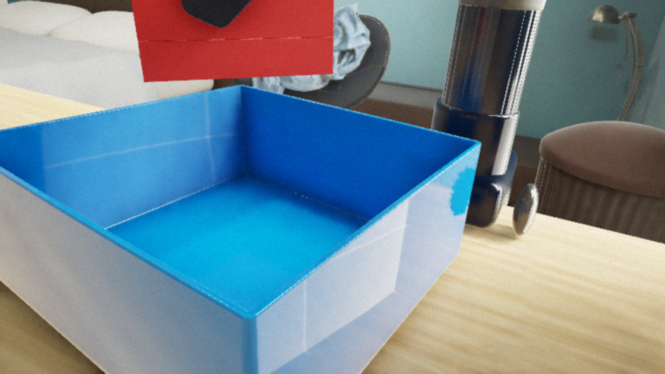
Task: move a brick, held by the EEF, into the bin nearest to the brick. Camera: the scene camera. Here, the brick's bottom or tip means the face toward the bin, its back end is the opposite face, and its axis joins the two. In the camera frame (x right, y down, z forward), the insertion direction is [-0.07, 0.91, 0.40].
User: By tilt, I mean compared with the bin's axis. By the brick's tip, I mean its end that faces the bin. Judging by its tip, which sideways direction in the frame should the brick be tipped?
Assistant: Left

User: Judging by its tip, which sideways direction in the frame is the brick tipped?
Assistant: Right

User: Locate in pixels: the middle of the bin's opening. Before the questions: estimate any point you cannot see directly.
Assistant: [242, 140]

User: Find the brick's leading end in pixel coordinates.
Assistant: [240, 72]

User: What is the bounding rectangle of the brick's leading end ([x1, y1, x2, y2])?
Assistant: [143, 63, 333, 82]

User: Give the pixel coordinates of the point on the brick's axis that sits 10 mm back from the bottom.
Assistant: [237, 33]

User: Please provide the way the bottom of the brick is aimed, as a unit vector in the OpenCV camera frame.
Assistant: [-0.01, 0.91, 0.42]

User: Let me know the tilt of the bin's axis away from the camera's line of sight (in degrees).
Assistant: 71

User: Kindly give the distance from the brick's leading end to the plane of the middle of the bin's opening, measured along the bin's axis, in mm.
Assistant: 19.7

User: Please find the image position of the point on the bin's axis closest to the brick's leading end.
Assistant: [241, 71]

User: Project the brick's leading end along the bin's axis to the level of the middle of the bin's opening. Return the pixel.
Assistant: [241, 141]
